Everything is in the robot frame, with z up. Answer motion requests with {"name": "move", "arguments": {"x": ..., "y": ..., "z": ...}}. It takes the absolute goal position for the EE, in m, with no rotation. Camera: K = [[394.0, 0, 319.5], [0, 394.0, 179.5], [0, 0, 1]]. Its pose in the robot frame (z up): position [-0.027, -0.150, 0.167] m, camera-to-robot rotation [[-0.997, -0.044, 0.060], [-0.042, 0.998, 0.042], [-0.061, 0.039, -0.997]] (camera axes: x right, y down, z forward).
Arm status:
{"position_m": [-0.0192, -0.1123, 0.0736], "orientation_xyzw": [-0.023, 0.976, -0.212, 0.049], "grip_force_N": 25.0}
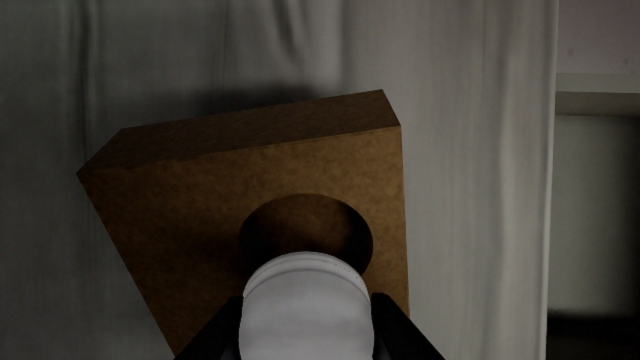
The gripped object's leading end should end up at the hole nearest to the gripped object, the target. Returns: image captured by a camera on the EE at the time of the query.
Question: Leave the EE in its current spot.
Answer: {"name": "move", "arguments": {"x": -0.0192, "y": -0.1123, "z": 0.0736}}
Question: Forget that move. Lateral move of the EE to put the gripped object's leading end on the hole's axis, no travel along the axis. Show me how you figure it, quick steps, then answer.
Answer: Now at [-0.0192, -0.1123, 0.0736]
Move by [0.0001, -0.0088, 0.0048]
x: -0.0192 + 0.0001 = -0.0191
y: -0.1123 - 0.0088 = -0.1211
z: 0.0736 + 0.0048 = 0.0784
=> {"name": "move", "arguments": {"x": -0.0191, "y": -0.1211, "z": 0.0784}}
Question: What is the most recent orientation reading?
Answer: [-0.023, 0.976, -0.212, 0.049]
